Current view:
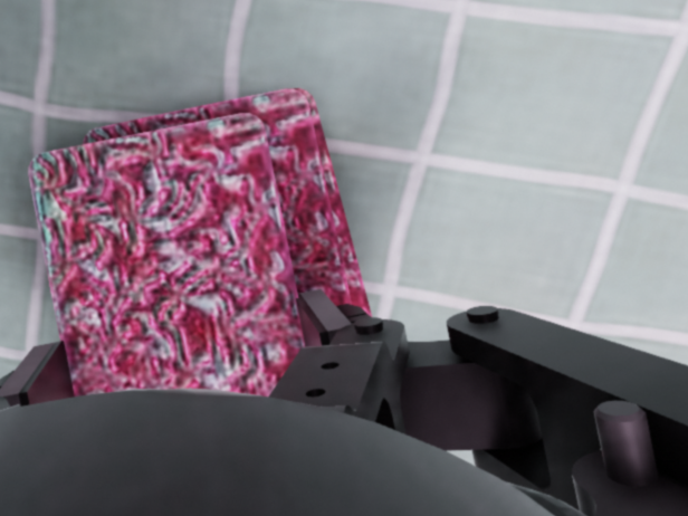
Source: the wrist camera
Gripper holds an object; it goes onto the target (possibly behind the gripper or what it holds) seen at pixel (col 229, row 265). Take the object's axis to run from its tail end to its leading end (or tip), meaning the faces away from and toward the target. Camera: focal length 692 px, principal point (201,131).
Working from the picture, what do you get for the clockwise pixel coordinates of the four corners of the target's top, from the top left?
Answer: (77,130), (306,84), (370,390), (166,413)
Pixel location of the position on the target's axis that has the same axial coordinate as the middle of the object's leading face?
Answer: (221,308)
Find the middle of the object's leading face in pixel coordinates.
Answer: (221,307)
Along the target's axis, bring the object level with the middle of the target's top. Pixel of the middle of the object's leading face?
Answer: (229,264)
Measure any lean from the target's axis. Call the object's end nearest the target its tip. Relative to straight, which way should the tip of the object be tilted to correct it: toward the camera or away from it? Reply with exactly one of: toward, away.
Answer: toward
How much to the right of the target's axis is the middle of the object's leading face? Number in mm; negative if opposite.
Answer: 0
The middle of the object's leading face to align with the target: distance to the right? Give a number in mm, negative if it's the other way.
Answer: 0
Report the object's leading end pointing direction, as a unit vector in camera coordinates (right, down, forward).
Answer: [0.13, -0.01, 0.99]
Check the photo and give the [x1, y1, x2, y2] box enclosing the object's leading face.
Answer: [111, 109, 334, 500]
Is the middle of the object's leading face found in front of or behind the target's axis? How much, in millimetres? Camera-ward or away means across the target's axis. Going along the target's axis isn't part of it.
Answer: 0 mm
